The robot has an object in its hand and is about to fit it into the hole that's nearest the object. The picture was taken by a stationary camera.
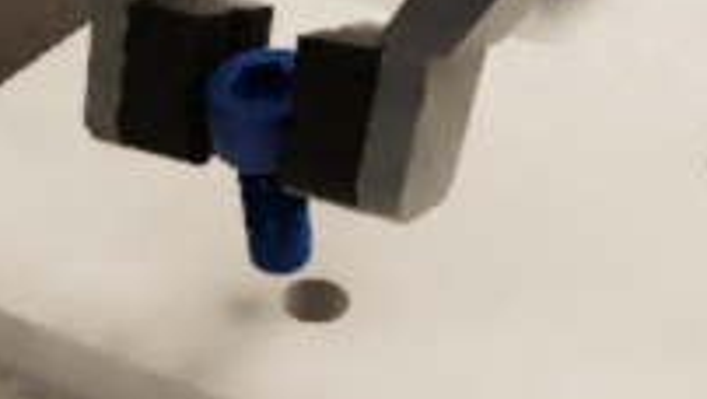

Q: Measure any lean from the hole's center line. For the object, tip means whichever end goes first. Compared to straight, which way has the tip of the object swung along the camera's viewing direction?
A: Away from the camera
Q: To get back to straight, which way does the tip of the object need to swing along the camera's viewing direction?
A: Toward the camera
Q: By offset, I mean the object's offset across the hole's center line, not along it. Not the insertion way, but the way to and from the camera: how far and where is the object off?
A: 2.3 mm too far from the camera
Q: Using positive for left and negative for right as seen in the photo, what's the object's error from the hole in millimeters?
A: +4.6 mm
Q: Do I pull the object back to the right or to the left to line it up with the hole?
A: right
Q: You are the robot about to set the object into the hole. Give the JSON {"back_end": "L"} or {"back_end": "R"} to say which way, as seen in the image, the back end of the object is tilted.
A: {"back_end": "L"}
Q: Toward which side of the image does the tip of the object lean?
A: Right
